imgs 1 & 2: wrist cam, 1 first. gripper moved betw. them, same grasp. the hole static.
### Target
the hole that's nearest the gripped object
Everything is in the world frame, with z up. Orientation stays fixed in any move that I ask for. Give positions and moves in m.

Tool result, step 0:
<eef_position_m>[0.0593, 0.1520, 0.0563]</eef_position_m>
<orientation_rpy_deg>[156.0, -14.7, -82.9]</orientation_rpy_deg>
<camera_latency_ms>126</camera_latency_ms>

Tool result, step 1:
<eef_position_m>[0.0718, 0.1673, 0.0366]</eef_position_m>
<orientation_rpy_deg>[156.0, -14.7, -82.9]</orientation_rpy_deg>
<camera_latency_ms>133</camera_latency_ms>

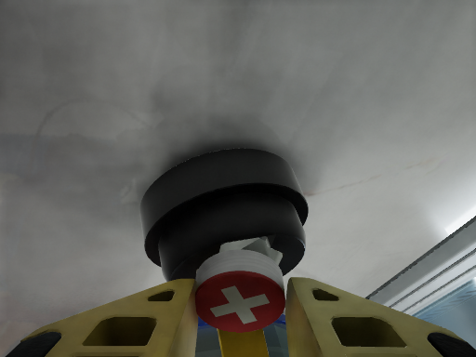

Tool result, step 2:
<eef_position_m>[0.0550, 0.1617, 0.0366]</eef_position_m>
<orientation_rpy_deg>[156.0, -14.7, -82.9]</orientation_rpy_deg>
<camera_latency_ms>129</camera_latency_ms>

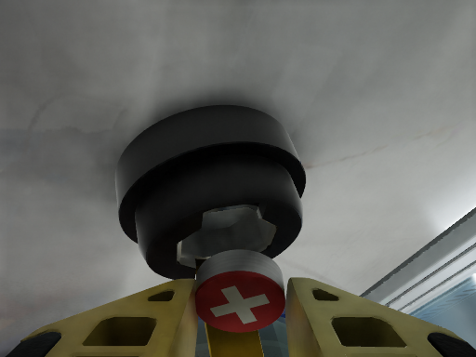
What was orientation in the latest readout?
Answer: [156.0, -14.7, -82.9]
